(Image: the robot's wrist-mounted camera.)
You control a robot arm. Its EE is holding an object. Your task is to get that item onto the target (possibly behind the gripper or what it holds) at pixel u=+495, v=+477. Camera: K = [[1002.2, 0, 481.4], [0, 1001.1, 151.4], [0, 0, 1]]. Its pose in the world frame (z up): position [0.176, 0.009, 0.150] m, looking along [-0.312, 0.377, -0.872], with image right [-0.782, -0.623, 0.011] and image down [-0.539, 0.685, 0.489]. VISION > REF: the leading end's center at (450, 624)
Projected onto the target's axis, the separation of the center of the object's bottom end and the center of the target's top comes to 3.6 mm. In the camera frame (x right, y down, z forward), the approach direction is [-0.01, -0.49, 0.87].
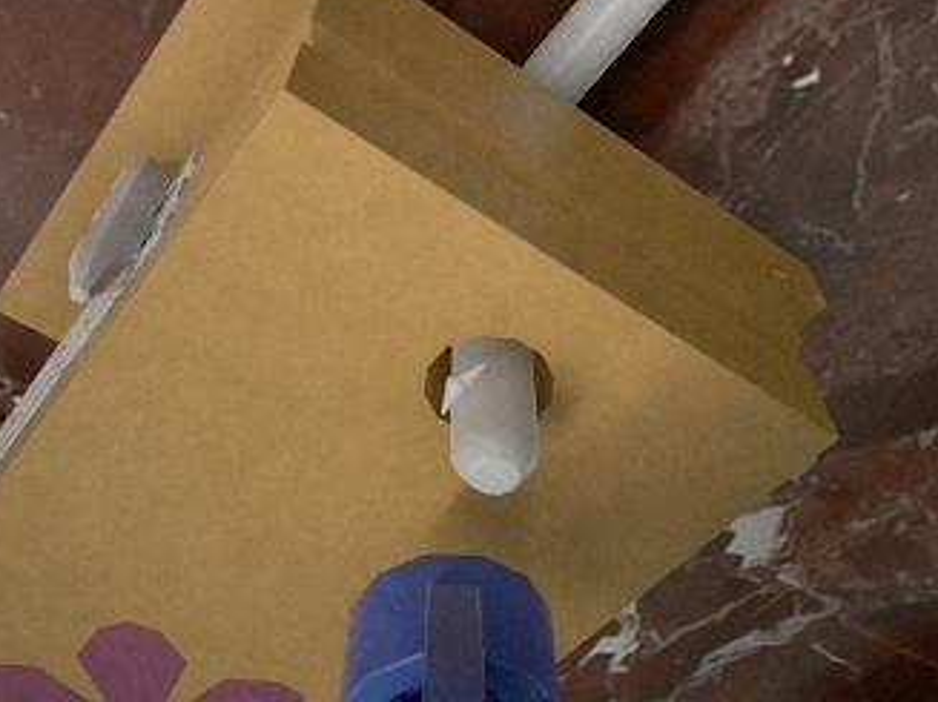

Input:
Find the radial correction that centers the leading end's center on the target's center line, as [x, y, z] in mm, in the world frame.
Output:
[7.5, -17.0, 0.0]
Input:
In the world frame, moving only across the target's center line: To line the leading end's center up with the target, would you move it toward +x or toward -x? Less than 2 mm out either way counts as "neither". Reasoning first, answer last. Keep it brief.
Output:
Move to the right ≈ 4.6 mm, along [-0.78, -0.62, 0.00]
Move further from the camera ≈ -18.0 mm, along [-0.62, 0.78, 0.00]
x: 4.6 × -0.78 + -18.0 × -0.62 = 7.6 mm
Answer: +x
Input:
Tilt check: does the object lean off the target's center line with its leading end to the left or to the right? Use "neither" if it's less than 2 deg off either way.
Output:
neither
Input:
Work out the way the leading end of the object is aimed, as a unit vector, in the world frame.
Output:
[-0.05, 0.08, -1.00]
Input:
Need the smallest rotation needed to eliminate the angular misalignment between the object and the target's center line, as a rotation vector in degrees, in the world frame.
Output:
[-4, -3, 0]
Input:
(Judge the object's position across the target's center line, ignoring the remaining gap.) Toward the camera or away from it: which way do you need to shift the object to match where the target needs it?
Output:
Toward
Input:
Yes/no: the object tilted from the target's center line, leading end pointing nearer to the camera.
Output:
No
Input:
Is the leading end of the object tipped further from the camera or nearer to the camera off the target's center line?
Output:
Further
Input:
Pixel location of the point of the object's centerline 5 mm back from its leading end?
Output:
(450, 666)
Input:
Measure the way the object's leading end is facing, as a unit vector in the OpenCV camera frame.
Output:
[-0.02, -0.41, 0.91]
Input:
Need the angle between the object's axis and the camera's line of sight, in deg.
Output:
49 deg
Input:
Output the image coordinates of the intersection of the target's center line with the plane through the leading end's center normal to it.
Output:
(495, 505)
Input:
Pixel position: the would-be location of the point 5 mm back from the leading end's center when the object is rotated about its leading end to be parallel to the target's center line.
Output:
(449, 669)
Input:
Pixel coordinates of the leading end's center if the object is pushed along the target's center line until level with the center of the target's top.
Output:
(451, 595)
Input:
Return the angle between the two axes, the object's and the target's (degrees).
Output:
5 deg
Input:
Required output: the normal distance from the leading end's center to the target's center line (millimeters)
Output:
18.6 mm
